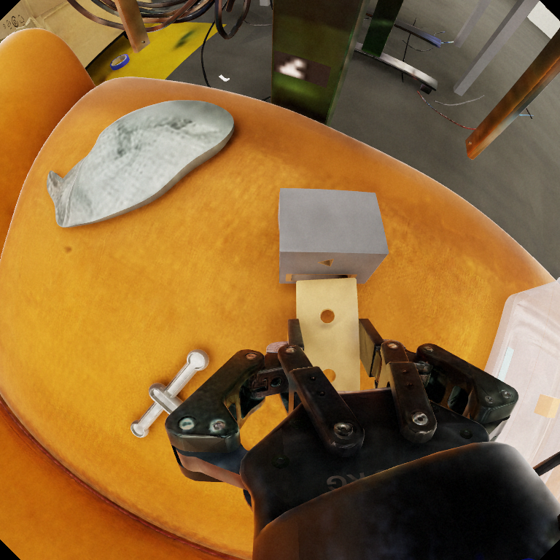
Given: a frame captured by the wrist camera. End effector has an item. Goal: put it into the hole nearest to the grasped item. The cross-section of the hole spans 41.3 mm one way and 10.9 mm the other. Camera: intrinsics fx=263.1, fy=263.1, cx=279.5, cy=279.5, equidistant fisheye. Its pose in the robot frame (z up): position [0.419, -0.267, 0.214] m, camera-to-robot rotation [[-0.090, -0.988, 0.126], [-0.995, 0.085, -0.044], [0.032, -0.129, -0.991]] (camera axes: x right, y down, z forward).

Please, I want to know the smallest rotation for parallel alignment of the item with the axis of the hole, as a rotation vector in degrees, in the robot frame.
[1, 6, 0]
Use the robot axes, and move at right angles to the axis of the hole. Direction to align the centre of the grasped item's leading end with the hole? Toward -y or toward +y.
+y
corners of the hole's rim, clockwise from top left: (291, 274), (351, 275), (348, 281), (290, 280)
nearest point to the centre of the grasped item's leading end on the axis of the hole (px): (321, 282)
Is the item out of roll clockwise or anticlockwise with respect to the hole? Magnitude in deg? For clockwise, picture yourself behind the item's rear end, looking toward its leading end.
12 degrees anticlockwise
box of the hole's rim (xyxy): [290, 274, 351, 281]
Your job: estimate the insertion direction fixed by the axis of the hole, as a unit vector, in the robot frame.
[0.96, -0.10, -0.26]
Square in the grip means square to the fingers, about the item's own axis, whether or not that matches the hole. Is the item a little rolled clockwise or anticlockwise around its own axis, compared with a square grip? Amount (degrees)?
12 degrees anticlockwise
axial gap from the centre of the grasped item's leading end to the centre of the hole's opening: 3.6 mm
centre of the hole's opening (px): (321, 277)
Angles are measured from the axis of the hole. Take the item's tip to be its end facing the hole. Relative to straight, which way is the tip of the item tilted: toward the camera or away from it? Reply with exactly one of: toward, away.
toward
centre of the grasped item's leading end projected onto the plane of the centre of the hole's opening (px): (325, 275)
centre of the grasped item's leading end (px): (326, 280)
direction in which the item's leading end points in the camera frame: [0.01, -0.96, 0.27]
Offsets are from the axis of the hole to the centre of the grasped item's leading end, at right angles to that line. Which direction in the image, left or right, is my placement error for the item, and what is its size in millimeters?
Right, 3.3 mm
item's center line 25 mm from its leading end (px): (327, 317)
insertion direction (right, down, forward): [0.00, -0.93, 0.38]
